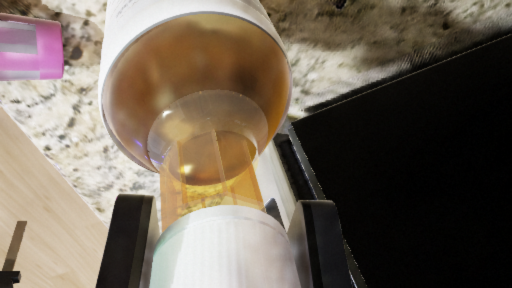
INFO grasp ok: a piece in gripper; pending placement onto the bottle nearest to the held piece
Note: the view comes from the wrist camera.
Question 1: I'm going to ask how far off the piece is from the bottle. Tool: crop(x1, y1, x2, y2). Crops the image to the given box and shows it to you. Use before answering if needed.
crop(160, 98, 350, 288)
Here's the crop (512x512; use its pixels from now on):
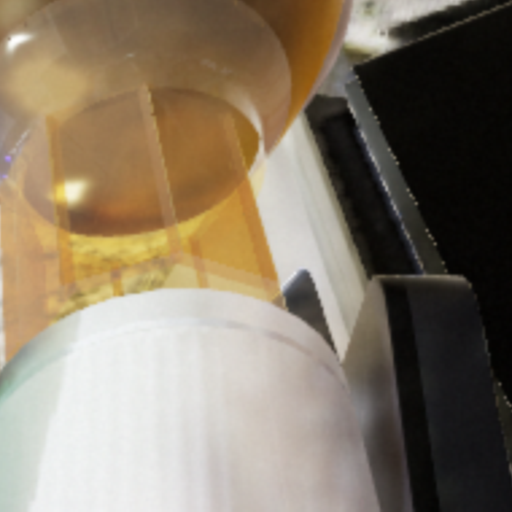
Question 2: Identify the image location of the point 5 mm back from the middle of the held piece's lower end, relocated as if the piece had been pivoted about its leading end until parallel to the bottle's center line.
(179, 480)
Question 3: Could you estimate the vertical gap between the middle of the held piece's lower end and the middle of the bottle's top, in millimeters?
7.4 mm
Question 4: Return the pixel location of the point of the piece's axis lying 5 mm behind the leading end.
(174, 476)
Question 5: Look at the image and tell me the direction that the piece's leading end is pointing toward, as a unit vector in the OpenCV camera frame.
[-0.14, -0.56, 0.82]
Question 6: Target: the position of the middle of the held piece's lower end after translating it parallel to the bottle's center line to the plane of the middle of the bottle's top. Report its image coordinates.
(156, 354)
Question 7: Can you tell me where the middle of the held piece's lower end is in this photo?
(169, 426)
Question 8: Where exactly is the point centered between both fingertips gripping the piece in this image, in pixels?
(183, 312)
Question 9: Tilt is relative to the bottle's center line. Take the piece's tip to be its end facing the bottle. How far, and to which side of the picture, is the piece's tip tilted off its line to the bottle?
4° to the right
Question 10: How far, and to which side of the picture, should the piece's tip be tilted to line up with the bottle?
4° to the left
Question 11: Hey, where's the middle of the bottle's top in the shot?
(157, 355)
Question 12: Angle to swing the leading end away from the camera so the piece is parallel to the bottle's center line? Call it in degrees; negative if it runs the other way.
-7
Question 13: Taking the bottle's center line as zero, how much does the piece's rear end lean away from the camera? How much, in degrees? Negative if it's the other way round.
-7
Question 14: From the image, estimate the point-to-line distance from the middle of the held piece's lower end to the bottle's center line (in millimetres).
0.1 mm
